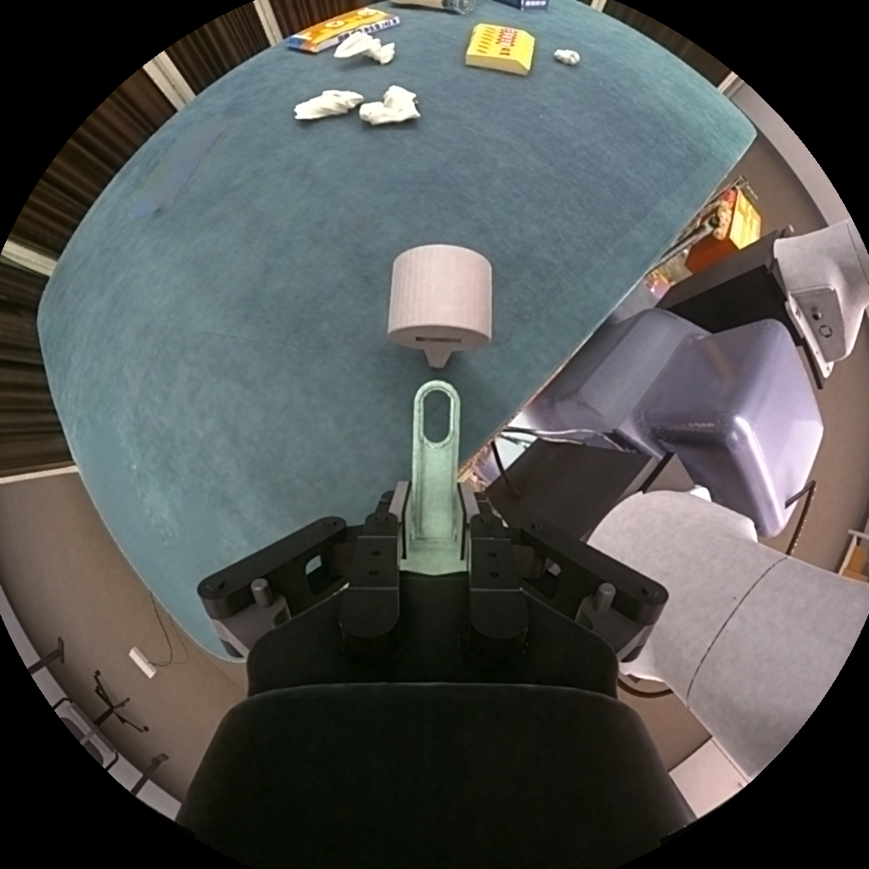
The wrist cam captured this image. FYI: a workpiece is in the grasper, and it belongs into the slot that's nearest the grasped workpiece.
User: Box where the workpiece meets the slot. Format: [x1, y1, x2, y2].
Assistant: [270, 230, 570, 530]
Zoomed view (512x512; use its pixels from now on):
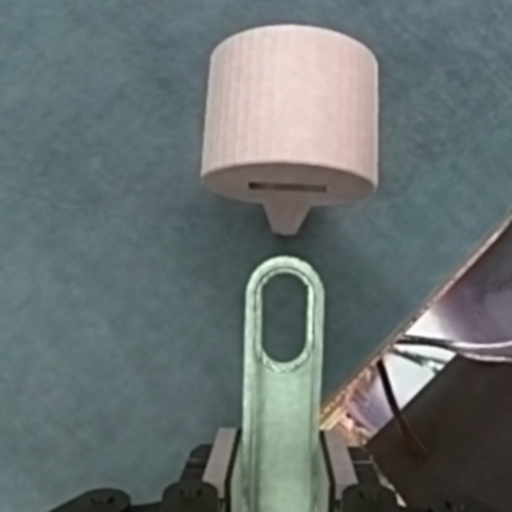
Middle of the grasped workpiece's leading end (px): [286, 256]
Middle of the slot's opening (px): [288, 187]
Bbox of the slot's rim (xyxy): [248, 182, 330, 192]
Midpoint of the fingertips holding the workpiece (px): [279, 469]
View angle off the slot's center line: 75.6 degrees
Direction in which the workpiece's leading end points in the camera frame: [0.03, -0.98, -0.22]
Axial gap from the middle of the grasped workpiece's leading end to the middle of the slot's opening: 20.4 mm
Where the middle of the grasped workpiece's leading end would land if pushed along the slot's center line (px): [289, 181]
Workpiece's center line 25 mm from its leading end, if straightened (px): [282, 352]
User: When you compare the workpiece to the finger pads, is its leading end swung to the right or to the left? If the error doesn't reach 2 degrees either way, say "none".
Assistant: none
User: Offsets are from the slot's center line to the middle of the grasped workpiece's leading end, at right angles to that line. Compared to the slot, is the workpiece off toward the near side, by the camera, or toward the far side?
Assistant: Toward the near side, 6.0 mm.
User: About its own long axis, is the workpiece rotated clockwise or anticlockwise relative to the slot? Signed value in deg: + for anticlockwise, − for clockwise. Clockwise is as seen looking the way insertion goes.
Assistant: 0.2
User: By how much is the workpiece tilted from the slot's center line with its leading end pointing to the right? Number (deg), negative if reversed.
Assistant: -0.6
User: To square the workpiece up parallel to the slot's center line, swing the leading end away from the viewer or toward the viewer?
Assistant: Away
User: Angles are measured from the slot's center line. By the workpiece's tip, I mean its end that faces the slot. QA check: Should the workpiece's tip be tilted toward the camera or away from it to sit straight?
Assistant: The tip should be tilted 10.3° away from the camera.
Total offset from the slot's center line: 6.0 mm
